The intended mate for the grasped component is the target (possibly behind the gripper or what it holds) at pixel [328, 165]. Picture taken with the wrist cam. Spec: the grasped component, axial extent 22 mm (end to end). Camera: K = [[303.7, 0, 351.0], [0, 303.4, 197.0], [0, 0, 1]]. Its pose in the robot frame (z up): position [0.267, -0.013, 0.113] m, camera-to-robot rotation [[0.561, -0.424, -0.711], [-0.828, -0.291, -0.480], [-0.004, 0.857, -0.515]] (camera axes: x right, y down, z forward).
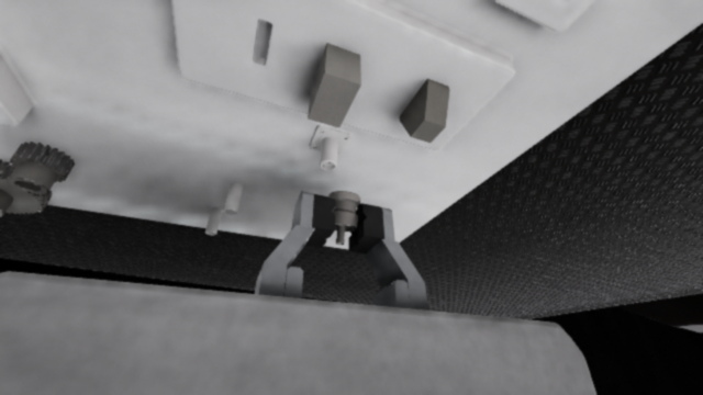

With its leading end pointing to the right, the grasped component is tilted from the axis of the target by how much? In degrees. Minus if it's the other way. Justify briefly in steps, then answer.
Leading end at [344, 196]
20 mm back along its center line: [340, 239]
If it were straight, that would be at [344, 236]
The difference has a component of 3.4 px to the left
At about 2.33 px/mm, that's 3.4 / 2.33 = 1.5 mm
Its back end leans asin(1.5 / 20) = 4° that way, so its leading end points to the right
Answer: 4
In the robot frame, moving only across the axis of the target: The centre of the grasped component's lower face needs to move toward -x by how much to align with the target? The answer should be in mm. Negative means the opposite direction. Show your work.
Move to the right ≈ -8.2 mm, along [0.51, -0.86, 0.00]
Move away from the viewer ≈ 0.3 mm, along [-0.86, -0.51, 0.00]
x: -8.2 × 0.51 + 0.3 × -0.86 = -4.4 mm
Answer: 4.4
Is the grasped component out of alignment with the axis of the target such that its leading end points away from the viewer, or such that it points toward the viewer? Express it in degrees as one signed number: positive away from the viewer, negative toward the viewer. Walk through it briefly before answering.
If it were straight, the grasped component would be seen about 59° from end-on
It's seen about 71° from end-on
Its back end leans 71 - 59 = 12° away from the viewer, so its leading end points toward the viewer
Answer: -12
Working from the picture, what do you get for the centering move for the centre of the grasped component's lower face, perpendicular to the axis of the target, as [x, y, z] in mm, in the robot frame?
[-4.4, 6.9, 0.0]
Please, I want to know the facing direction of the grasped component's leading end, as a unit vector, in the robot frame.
[0.22, 0.04, -0.98]
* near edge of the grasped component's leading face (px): [345, 190]
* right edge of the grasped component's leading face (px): [360, 198]
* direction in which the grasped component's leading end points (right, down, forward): [0.09, -0.94, 0.33]
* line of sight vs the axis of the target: 53°
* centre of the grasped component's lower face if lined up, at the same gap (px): [326, 196]
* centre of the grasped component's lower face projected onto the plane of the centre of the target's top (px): [345, 166]
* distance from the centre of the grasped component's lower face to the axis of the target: 8.2 mm
